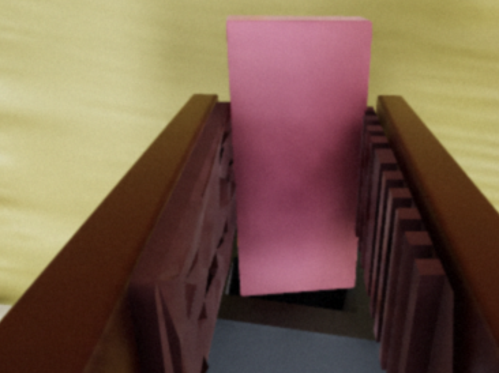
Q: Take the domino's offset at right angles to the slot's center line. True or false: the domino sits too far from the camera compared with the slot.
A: False
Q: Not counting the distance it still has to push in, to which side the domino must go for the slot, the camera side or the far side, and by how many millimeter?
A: To the far side, 4.6 mm.
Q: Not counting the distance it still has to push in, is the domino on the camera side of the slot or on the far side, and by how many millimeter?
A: On the camera side, 4.6 mm.
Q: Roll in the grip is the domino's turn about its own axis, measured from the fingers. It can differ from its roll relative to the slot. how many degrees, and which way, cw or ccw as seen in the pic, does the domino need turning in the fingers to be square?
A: 7° cw
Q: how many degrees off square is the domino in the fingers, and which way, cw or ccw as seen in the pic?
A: 7° ccw
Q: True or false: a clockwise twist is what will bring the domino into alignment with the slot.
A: True
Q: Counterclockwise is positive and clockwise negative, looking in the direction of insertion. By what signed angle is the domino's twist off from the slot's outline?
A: +8°
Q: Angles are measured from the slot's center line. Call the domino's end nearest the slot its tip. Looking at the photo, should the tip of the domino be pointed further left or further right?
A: It should be pointed further left.
